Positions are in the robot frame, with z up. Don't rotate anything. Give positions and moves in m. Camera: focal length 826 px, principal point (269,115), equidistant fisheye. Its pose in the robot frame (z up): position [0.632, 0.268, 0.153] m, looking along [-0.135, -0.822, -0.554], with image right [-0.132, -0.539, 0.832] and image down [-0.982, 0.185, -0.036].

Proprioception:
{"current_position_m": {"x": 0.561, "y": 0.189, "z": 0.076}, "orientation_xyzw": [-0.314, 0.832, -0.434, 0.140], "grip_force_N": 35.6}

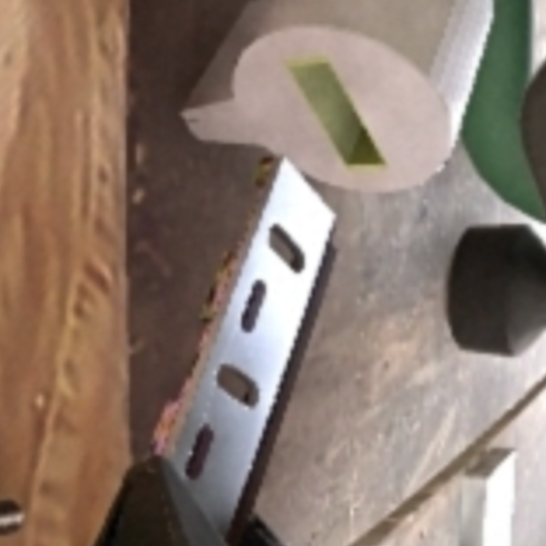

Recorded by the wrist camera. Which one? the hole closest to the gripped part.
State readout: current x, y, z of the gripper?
{"x": 0.561, "y": 0.189, "z": 0.076}

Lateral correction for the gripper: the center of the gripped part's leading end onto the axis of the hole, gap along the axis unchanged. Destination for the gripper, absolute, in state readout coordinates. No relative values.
{"x": 0.561, "y": 0.189, "z": 0.076}

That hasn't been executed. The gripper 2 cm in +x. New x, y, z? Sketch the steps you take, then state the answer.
Now at {"x": 0.561, "y": 0.189, "z": 0.076}
Move by {"x": 0.020, "y": 0.000, "z": 0.000}
x: 0.561 + 0.020 = 0.581
y: 0.189 + 0.000 = 0.189
z: 0.076 + 0.000 = 0.076
Answer: {"x": 0.581, "y": 0.189, "z": 0.076}
